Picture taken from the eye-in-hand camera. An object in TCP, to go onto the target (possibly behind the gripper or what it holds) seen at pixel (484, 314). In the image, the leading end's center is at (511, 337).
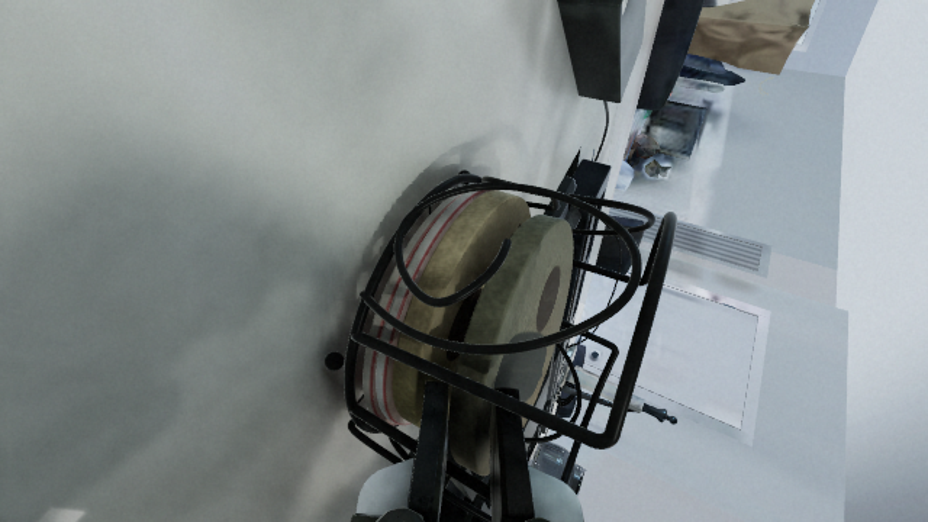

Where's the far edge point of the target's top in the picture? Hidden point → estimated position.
(507, 325)

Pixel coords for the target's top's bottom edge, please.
(435, 431)

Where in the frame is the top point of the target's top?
(529, 204)

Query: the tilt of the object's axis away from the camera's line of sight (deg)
75

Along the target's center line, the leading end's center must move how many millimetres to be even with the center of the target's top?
13.8 mm

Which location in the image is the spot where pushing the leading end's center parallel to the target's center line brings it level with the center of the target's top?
(480, 323)

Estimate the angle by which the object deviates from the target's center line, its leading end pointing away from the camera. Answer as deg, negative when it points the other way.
4

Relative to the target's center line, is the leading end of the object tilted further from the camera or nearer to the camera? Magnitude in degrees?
4° further

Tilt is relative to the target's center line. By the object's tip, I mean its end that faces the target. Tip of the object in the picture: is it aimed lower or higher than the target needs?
lower

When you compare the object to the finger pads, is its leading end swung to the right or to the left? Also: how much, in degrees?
Hard to tell from this view: somewhere between 80° left and 52° left. I'd look again from closer, or from another side.
